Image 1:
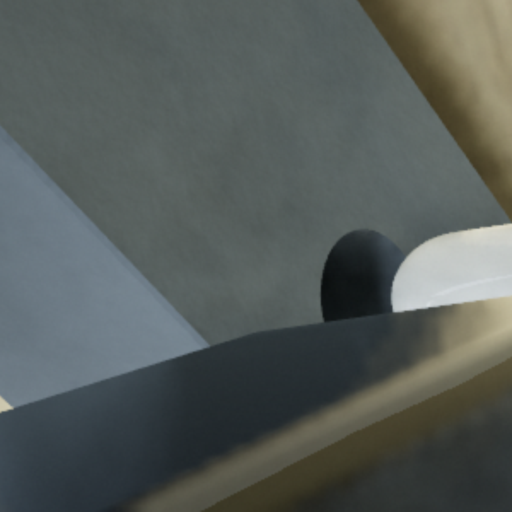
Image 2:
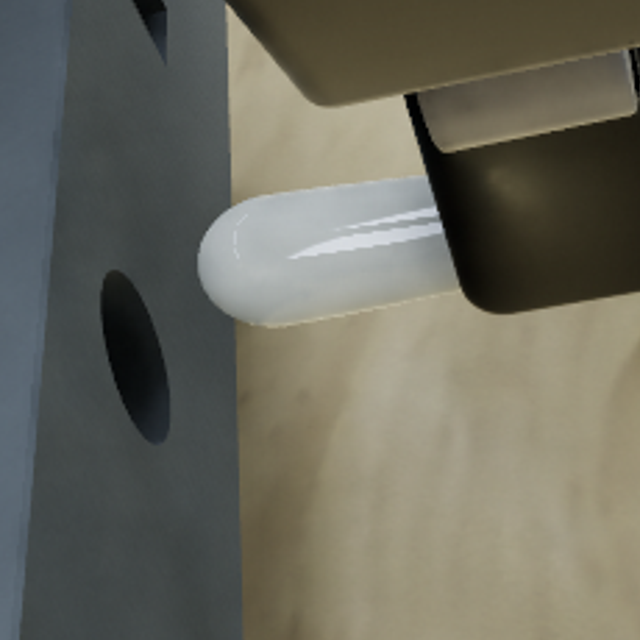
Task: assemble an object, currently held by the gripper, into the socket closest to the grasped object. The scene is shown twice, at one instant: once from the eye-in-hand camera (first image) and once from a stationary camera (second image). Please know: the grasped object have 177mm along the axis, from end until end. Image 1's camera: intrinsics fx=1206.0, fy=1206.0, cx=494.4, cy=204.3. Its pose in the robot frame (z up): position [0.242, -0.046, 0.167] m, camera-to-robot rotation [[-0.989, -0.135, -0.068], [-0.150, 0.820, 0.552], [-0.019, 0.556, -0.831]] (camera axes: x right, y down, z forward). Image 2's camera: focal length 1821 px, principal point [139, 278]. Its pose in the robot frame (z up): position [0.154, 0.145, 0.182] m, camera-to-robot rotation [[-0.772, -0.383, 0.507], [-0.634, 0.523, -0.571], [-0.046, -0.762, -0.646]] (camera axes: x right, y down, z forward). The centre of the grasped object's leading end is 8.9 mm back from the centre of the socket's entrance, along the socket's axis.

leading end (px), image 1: [400, 304]
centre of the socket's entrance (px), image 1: [375, 307]
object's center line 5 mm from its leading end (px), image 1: [439, 298]
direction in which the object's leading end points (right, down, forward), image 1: [-0.88, 0.17, 0.45]
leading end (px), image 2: [200, 271]
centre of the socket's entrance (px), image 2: [136, 356]
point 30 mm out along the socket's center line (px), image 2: [420, 276]
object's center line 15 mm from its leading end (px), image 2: [346, 247]
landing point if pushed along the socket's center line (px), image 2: [118, 295]
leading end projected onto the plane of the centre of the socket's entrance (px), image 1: [339, 314]

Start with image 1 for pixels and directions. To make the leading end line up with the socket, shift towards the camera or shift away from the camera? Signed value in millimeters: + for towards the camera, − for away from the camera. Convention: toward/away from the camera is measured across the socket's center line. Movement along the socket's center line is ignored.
-6.5

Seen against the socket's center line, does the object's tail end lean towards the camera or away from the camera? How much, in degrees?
7 degrees away

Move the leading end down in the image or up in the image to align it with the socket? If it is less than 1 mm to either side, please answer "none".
none
